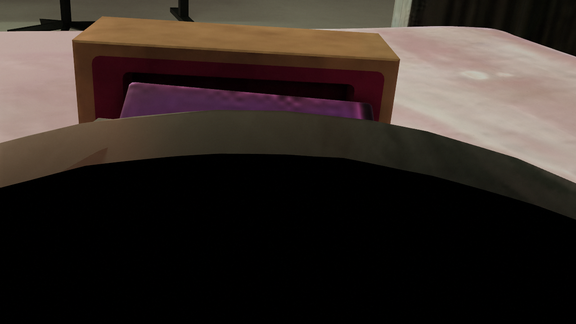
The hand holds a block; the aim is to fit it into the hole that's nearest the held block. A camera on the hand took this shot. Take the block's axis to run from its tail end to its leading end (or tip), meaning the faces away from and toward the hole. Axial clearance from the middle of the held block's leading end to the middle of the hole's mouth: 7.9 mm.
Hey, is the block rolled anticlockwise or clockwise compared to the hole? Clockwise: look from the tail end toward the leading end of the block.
clockwise

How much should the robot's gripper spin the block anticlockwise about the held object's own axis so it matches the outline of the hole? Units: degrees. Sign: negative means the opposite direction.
2

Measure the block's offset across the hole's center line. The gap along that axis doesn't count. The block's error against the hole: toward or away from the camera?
Toward

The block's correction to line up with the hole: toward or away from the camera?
Away

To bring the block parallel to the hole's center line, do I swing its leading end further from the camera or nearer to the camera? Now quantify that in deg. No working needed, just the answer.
22° further

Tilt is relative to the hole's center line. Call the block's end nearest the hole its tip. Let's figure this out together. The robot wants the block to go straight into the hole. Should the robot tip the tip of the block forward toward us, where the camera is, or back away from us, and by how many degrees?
Back away from us, 22 degrees.

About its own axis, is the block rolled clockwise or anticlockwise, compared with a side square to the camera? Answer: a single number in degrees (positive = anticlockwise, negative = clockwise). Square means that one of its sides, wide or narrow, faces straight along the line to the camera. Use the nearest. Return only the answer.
-1

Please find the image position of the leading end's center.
(248, 135)

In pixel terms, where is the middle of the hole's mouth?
(238, 133)

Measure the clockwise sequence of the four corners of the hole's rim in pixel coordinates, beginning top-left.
(122, 71), (355, 84), (342, 188), (127, 179)

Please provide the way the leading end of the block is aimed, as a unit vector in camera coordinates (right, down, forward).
[0.00, -0.73, 0.68]

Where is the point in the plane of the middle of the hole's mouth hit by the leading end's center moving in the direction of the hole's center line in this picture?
(249, 125)

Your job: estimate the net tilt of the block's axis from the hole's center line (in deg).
22
